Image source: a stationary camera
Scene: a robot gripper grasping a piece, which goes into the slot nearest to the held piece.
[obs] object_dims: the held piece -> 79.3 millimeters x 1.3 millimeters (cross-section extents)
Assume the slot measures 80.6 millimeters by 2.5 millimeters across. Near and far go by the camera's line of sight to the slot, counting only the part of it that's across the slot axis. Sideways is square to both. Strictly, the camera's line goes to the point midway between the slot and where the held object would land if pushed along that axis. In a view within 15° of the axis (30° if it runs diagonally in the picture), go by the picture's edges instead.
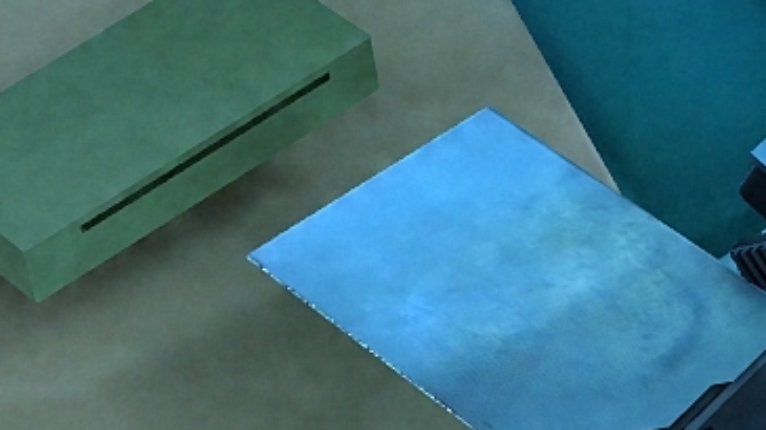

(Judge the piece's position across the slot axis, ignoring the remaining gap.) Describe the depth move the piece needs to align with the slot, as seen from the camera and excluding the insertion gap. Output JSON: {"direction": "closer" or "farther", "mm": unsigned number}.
{"direction": "closer", "mm": 26.4}

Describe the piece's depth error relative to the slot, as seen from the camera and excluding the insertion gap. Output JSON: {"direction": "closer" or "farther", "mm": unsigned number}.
{"direction": "farther", "mm": 26.4}

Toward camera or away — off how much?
26.4 mm away from the camera.

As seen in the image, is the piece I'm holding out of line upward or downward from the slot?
upward

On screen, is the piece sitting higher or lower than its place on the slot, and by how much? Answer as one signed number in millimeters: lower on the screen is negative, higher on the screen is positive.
+18.0 mm

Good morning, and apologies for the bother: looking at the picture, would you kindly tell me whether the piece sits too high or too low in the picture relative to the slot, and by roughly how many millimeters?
Too high, by 18.0 mm
